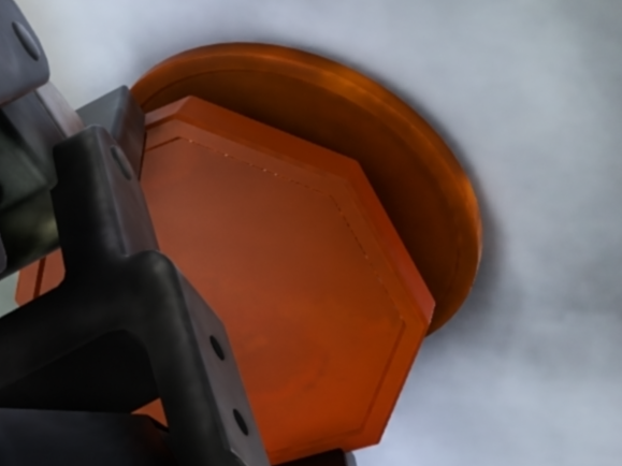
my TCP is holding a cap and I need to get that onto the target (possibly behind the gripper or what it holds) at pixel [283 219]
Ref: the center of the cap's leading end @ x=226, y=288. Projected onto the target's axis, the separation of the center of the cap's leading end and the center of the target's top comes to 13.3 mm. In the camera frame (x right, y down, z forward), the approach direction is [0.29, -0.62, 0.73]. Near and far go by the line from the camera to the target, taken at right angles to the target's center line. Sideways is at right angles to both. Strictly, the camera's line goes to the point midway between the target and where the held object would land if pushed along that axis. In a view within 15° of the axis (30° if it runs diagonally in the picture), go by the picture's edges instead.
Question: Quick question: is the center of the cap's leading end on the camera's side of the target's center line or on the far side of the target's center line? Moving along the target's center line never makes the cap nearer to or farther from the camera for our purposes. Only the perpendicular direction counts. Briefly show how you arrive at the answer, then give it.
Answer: Leading end at x=226, y=288, target at x=283, y=219
Gap along the axis ≈ 13.3 mm
Pushed straight on, it lands at x=257, y=234
Its miss has a component of 25.2 px away from the camera
Scale that way ≈ 3.92 px/mm
Offset = 25.2 / 3.92 = 6.4 mm
Final answer: far side
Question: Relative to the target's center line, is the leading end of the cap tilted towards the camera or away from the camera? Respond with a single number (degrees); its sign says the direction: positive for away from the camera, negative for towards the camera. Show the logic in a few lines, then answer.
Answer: If it were straight, the cap would be seen about 52° from end-on
It's seen about 39° from end-on
Its back end leans 52 - 39 = 13° towards the camera, so its leading end points away from the camera
Final answer: 13
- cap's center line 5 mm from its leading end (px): x=217, y=306
